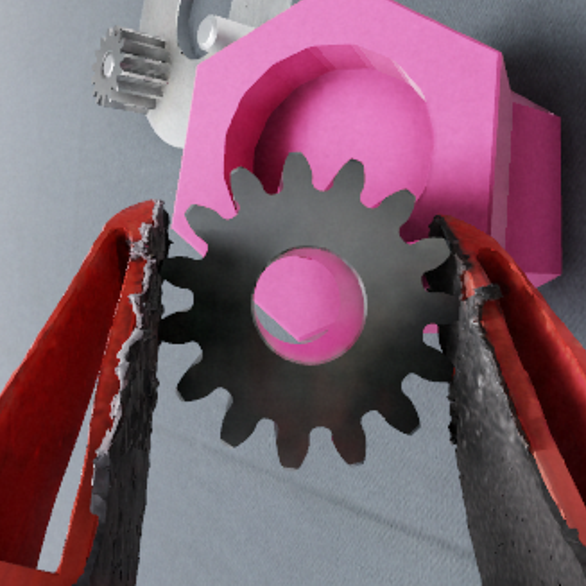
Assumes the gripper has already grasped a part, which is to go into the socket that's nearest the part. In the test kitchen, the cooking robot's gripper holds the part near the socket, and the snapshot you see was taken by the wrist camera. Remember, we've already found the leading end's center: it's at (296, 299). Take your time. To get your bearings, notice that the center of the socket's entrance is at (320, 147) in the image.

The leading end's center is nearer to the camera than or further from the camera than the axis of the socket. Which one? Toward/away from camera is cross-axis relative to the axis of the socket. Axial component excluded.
nearer

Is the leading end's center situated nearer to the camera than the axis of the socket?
yes

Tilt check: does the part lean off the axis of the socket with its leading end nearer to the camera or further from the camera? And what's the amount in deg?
25° further

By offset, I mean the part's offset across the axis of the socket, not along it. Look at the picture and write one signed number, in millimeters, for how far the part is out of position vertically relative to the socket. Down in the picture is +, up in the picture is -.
+28.7 mm

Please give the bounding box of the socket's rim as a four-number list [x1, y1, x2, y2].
[223, 44, 434, 259]

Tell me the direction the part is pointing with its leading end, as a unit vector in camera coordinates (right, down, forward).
[0.01, 0.20, 0.98]

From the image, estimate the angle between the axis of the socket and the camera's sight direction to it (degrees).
25

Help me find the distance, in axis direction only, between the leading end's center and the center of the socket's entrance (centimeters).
1.64

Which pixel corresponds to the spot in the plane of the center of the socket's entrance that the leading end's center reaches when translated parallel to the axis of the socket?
(327, 301)

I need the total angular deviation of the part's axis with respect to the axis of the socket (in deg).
26
